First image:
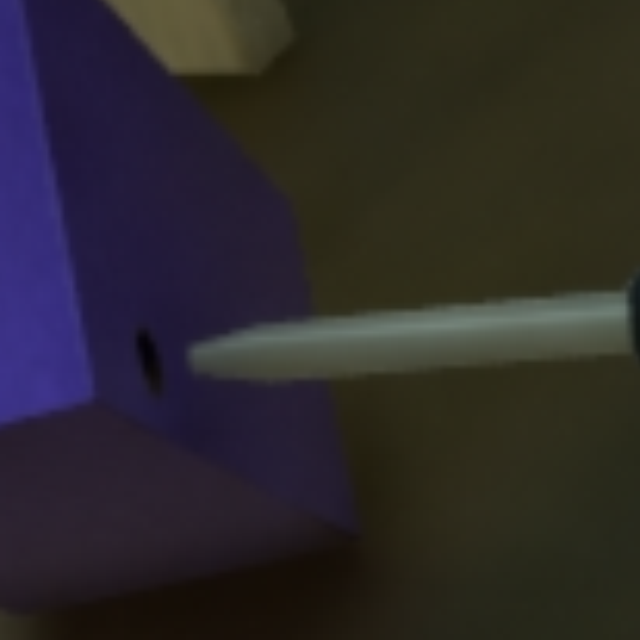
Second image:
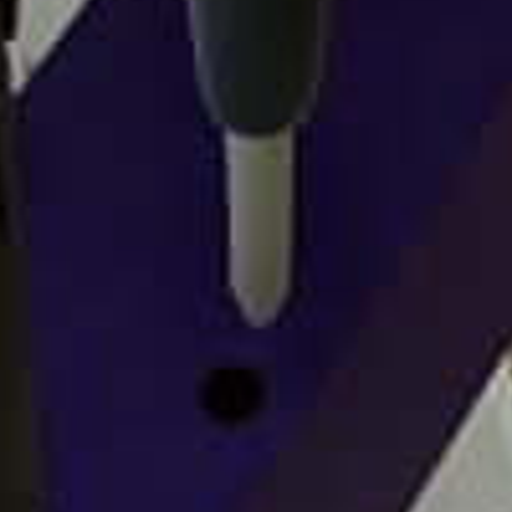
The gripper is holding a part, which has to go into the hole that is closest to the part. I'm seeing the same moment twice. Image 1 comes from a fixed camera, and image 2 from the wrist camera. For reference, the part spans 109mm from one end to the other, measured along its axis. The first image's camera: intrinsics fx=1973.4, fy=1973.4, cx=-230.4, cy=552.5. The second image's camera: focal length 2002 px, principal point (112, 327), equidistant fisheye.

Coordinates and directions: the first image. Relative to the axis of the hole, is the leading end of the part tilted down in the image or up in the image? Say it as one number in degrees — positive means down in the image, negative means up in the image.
-10
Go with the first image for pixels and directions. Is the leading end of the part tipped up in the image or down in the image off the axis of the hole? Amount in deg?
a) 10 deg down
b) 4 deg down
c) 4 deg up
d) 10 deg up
d
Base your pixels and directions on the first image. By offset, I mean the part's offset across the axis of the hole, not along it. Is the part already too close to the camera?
No
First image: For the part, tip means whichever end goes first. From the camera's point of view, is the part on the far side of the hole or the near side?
The far side
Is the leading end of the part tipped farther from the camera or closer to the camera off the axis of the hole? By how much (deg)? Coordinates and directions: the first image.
1 deg closer
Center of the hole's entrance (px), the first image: (150, 362)
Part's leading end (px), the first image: (192, 359)
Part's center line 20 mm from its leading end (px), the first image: (439, 337)
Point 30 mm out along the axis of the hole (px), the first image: (530, 259)
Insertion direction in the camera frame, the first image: [-0.87, 0.22, 0.44]
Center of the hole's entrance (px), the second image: (232, 393)
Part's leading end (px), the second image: (260, 313)
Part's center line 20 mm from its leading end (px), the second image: (260, 198)
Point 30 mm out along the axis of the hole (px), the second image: (154, 216)
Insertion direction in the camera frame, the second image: [0.24, 0.46, 0.86]
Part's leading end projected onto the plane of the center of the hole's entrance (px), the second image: (264, 322)
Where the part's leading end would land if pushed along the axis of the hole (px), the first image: (172, 365)
